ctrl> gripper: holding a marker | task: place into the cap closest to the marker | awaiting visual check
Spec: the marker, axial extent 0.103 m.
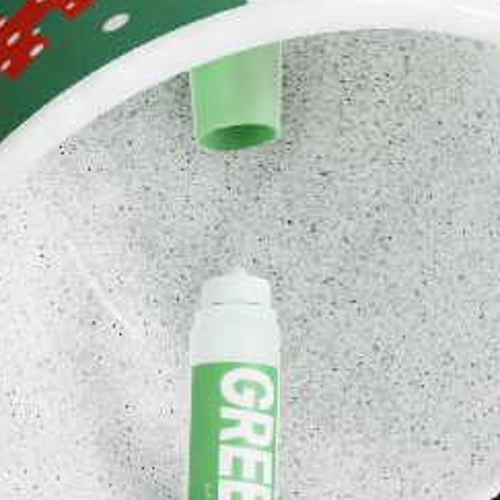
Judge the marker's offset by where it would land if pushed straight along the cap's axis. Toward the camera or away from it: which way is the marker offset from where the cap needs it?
Away

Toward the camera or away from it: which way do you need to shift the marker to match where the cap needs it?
Toward

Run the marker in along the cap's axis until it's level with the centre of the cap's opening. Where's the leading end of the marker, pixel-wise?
x=232, y=151

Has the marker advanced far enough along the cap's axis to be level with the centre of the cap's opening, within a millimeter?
No

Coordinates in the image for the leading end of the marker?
x=236, y=266

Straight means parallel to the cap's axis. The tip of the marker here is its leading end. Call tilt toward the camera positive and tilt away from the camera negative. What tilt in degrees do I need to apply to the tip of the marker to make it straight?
+7°

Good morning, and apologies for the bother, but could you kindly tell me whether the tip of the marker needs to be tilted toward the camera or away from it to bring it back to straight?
Toward

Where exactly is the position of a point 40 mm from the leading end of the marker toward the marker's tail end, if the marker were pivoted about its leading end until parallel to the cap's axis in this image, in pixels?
x=244, y=465

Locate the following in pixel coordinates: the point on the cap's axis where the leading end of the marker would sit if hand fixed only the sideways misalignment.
x=242, y=258

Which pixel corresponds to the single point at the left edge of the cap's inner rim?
x=199, y=141

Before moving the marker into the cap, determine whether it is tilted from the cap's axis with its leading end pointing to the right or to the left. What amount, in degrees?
Right, 4°

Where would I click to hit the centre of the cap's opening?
x=237, y=137

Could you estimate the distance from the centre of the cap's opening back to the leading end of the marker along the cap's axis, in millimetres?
22.7 mm
